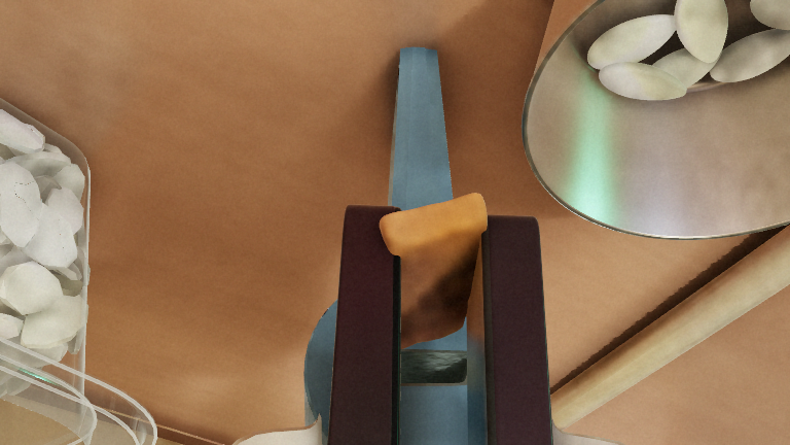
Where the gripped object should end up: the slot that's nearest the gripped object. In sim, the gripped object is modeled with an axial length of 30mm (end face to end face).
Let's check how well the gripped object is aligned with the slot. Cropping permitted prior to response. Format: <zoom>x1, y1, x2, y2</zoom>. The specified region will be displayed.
<zoom>240, 60, 600, 420</zoom>
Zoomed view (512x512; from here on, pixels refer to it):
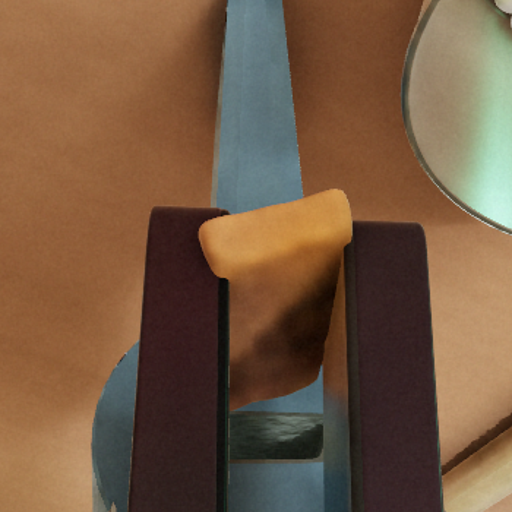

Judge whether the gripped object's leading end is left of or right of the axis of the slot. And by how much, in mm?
1.7 mm left

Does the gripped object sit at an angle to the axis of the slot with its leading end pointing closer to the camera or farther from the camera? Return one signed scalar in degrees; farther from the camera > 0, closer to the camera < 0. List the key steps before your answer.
If it were straight, the gripped object would be seen about 31° from end-on
It's seen about 27° from end-on
Its back end leans 31 - 27 = 4° closer to the camera, so its leading end points farther from the camera
Answer: 4

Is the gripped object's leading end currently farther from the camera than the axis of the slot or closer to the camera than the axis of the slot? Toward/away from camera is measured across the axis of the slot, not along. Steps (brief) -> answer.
Leading end at [258, 389], slot at [267, 437]
Gap along the axis ≈ 13.4 mm
Pushed straight in, it lands at [247, 454]
Its miss has a component of 20.1 px closer to the camera
Scale that way ≈ 8.34 px/mm
Offset = 20.1 / 8.34 = 2.4 mm
Answer: closer
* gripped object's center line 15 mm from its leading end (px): [268, 312]
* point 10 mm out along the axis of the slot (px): [276, 389]
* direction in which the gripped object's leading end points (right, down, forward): [-0.04, 0.55, 0.83]
